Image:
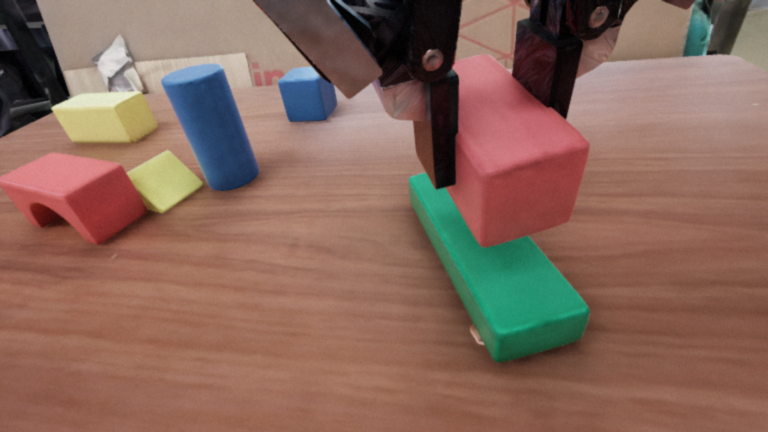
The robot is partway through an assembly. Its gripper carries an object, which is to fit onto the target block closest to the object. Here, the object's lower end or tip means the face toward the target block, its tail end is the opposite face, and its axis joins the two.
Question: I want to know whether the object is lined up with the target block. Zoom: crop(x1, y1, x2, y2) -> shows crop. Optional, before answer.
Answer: crop(330, 30, 710, 410)
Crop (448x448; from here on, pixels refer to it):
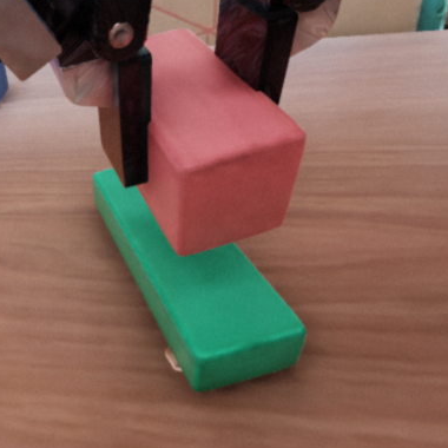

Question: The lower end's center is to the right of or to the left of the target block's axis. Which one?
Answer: right

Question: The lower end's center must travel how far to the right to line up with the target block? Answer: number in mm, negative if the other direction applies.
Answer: -1.3

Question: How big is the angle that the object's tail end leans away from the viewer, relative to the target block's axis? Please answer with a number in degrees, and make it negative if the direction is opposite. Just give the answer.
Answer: -9

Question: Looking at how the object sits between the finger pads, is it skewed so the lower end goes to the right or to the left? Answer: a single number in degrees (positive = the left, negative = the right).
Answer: 0

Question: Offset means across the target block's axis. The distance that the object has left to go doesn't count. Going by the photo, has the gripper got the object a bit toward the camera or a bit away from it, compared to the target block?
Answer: A bit away from the camera, 5.5 mm.

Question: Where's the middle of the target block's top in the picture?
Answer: (174, 231)

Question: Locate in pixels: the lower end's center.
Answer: (181, 173)

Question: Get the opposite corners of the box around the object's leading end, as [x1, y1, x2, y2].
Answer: [103, 109, 285, 261]

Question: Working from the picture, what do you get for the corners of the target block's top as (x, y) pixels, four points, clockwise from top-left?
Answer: (90, 171), (161, 155), (313, 329), (198, 361)

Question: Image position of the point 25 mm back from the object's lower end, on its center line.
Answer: (184, 99)

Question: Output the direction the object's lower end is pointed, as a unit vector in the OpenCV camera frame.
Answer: [0.15, 0.69, 0.71]

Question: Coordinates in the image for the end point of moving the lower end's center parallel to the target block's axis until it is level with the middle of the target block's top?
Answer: (179, 220)

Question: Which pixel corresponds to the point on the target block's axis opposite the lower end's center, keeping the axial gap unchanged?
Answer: (176, 183)
